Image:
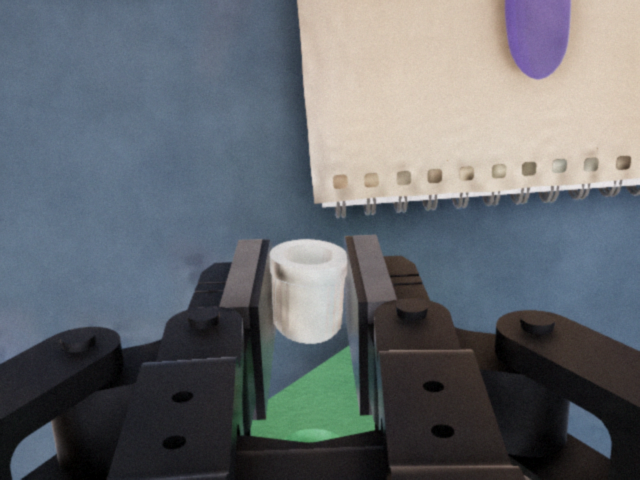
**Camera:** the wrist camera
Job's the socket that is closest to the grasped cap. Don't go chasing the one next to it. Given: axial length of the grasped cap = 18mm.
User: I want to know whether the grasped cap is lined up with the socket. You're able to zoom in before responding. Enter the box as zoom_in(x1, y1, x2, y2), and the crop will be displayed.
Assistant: zoom_in(140, 110, 510, 480)
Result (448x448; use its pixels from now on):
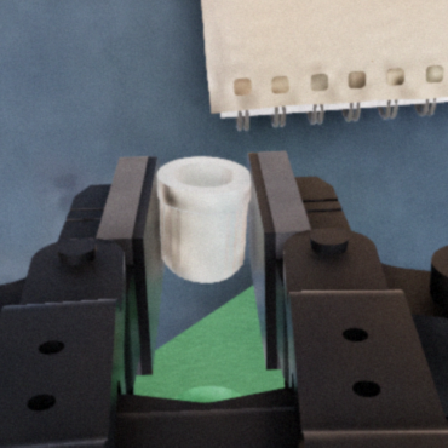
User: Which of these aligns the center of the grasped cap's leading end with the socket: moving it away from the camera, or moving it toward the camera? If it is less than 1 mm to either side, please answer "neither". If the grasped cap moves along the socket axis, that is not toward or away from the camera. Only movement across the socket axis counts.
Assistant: away
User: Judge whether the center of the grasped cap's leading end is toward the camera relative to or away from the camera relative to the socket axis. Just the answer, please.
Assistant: toward
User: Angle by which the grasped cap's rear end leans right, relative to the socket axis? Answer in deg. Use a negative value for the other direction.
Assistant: 0.8
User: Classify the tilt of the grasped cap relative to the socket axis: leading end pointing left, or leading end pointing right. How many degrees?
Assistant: left, 0.8°
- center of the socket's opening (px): [211, 410]
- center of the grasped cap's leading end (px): [203, 266]
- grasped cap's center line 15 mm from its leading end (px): [205, 189]
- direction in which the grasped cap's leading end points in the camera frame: [-0.03, 0.93, 0.38]
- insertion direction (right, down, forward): [-0.02, 0.93, 0.37]
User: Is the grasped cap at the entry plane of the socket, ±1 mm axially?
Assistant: no
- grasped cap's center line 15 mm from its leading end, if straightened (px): [204, 189]
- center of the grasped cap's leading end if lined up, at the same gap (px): [214, 253]
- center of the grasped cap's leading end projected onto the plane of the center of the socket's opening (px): [200, 427]
